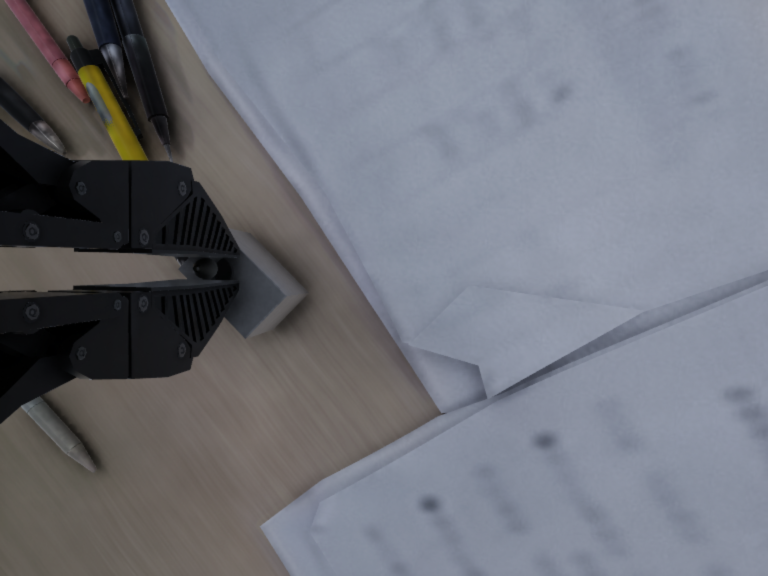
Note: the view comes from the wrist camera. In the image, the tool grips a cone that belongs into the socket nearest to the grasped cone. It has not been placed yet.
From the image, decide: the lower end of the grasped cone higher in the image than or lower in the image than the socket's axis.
higher

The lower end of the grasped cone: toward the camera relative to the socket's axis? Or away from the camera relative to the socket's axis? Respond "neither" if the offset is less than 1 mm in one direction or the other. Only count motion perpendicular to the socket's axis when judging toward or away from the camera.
away

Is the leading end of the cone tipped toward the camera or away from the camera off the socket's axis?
away

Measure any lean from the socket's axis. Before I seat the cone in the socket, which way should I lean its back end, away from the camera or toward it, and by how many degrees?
Away from the camera, by 16 degrees.
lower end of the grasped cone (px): (206, 268)
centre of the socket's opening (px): (216, 272)
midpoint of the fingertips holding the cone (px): (207, 268)
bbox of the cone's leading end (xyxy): [195, 257, 217, 279]
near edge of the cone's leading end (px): (217, 268)
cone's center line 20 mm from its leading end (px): (196, 268)
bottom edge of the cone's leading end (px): (206, 279)
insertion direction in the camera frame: [0.11, -0.03, 0.99]
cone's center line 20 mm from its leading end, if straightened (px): (181, 268)
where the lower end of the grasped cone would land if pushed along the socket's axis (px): (208, 268)
